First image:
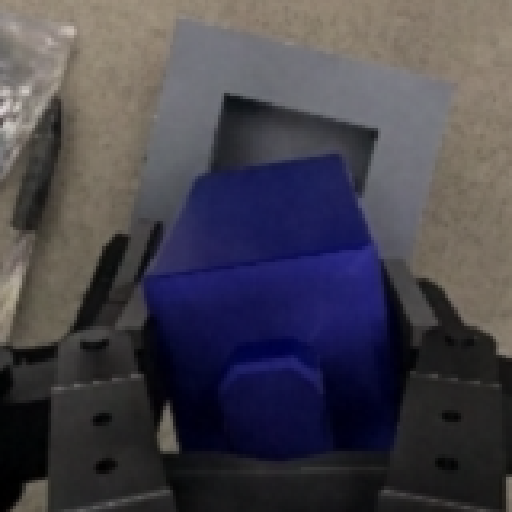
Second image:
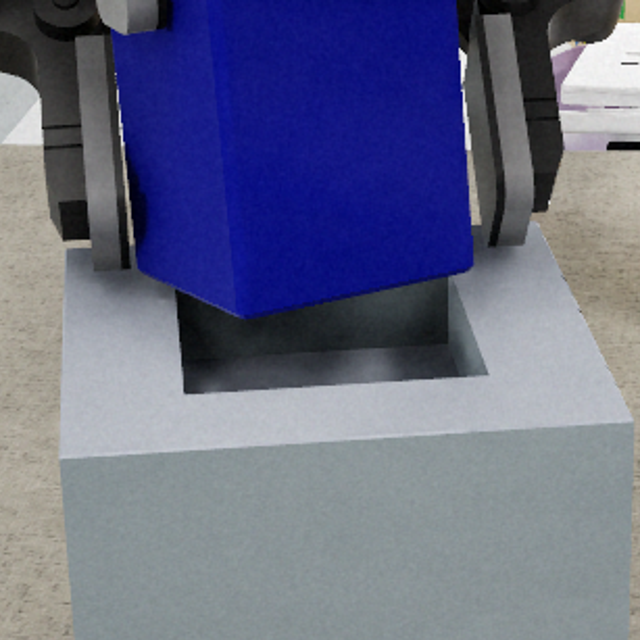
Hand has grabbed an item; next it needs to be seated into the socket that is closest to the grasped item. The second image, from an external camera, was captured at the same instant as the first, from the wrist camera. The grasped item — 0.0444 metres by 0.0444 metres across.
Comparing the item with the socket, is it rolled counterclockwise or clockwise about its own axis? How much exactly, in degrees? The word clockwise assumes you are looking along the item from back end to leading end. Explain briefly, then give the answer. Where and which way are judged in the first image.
Across its leading end, its midline runs from (209,243) to (352,221)
Matched to the socket, that would run from (209,216) to (350,249)
So it's rolled about 23° counterclockwise
=> 23° counterclockwise
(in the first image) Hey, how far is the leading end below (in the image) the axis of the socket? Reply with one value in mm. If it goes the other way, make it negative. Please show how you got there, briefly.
Leading end at (280,232), socket at (282,187)
Gap along the axis ≈ 5.1 mm
Pushed straight in, it lands at (280,229)
Its miss has a component of 41.7 px down in the image
Scale that way ≈ 3.17 px/mm
Offset = 41.7 / 3.17 = 13.2 mm
=> 13.2
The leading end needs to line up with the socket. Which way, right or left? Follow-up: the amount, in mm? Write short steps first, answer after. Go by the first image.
Leading end at (280,232), socket at (282,187)
Gap along the axis ≈ 5.1 mm
Pushed straight in, it lands at (280,229)
Its miss has a component of 2.1 px left
Scale that way ≈ 3.19 px/mm
Offset = 2.1 / 3.19 = 0.7 mm
=> 0.7 mm right
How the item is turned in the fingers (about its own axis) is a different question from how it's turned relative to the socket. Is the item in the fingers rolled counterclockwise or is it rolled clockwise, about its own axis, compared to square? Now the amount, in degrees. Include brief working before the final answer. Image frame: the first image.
Across its leading end, its midline runs from (209,243) to (352,221)
Square in the fingers, that would run from (208,233) to (353,232)
So it's rolled about 9° counterclockwise
=> 9° counterclockwise
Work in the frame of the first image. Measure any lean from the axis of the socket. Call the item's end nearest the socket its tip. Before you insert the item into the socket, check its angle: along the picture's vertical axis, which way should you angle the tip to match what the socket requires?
Down
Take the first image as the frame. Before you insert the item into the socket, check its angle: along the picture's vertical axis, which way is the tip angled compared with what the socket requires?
Up
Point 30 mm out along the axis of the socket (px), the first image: (281,202)
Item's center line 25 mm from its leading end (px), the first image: (279,263)
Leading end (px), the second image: (302,271)
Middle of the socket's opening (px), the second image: (323,326)
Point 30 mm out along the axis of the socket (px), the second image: (317,158)
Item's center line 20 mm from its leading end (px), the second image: (292,158)
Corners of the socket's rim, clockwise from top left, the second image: (173,281), (449,264), (490,376), (182,397)
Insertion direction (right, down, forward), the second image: [0.03, 0.91, 0.42]
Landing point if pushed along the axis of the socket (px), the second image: (303,298)
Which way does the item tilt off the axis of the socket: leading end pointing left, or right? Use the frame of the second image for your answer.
Right
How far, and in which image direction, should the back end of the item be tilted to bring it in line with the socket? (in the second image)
3° to the right
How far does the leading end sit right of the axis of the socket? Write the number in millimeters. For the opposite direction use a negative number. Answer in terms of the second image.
-3.3
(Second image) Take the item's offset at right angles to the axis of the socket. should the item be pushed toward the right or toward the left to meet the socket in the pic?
toward the right
